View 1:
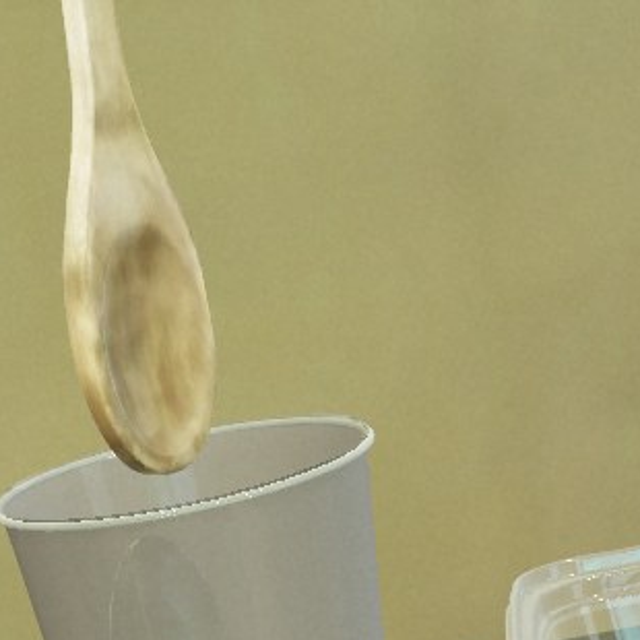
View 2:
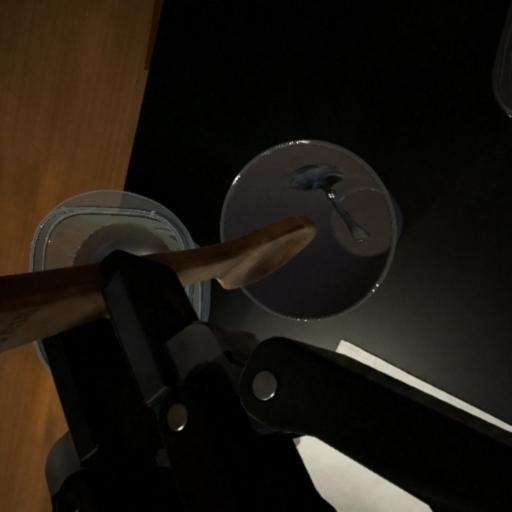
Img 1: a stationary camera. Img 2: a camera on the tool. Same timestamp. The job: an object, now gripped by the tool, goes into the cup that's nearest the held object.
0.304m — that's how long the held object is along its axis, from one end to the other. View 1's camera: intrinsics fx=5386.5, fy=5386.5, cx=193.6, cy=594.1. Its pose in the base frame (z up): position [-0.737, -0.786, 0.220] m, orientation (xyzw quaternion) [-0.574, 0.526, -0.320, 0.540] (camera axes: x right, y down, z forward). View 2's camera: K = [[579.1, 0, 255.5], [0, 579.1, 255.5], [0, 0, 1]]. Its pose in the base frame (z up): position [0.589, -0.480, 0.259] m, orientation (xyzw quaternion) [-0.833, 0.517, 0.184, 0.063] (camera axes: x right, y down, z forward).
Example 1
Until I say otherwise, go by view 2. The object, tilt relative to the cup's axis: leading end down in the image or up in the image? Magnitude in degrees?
0°
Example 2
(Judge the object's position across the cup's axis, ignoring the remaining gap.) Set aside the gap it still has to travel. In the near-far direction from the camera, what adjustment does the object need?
Move it nearer the camera.
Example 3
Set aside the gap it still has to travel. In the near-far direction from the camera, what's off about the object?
It's too far from the camera.
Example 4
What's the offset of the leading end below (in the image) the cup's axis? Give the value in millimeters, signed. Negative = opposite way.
7.9
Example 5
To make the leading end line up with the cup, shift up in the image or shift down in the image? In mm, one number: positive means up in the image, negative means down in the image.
7.9
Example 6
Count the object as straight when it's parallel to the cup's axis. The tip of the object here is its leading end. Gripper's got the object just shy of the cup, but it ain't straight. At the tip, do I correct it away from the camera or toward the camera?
Toward
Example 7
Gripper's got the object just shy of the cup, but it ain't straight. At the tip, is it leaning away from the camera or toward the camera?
Away
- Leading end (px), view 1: (167, 472)
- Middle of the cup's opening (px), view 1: (181, 466)
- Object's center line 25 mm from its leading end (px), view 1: (153, 374)
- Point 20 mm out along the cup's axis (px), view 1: (165, 390)
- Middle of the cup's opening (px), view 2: (302, 231)
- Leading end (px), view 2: (292, 249)
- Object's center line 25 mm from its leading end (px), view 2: (279, 252)
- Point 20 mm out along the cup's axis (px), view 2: (290, 233)
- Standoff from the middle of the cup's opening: 1.1 mm
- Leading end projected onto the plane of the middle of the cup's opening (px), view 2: (293, 249)
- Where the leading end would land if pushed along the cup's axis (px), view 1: (168, 477)
